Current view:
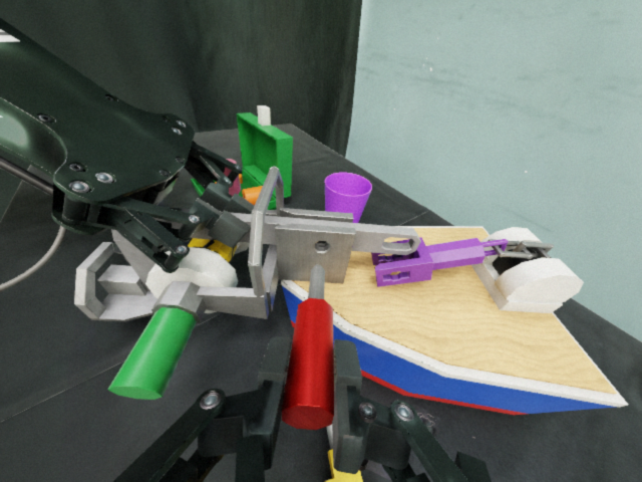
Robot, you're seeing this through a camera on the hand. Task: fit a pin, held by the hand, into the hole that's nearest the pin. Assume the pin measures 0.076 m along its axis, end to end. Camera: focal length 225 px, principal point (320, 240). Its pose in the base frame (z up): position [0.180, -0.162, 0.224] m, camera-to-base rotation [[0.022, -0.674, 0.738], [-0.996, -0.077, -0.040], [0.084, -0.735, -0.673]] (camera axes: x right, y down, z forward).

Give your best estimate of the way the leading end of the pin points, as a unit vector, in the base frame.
[0.98, -0.03, -0.20]
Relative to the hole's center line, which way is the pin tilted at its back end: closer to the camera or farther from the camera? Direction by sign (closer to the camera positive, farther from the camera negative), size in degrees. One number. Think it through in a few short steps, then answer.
If it were straight, the pin would be seen about 49° from end-on
It's seen about 37° from end-on
Its back end leans 49 - 37 = 12° closer to the camera, so its leading end points farther from the camera
=> 12
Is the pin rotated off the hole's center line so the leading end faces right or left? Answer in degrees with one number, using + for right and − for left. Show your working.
Leading end at (318, 267)
50 mm back along its center line: (312, 342)
If it were straight, that would be at (314, 355)
The difference has a component of 2.0 px left
At about 2.38 px/mm, that's 2.0 / 2.38 = 0.8 mm
Its back end leans asin(0.8 / 50) = 1° that way, so its leading end points right
=> 1
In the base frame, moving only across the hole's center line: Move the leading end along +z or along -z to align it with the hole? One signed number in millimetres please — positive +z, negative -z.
0.0
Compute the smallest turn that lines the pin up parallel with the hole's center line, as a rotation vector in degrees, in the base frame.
[0, -12, 2]
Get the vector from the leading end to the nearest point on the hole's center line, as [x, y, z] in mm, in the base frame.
[0.0, -1.9, 0.0]
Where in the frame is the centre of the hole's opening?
(321, 247)
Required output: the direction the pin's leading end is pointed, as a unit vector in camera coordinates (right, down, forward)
[0.03, -0.51, 0.86]
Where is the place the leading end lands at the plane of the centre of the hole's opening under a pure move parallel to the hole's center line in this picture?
(319, 246)
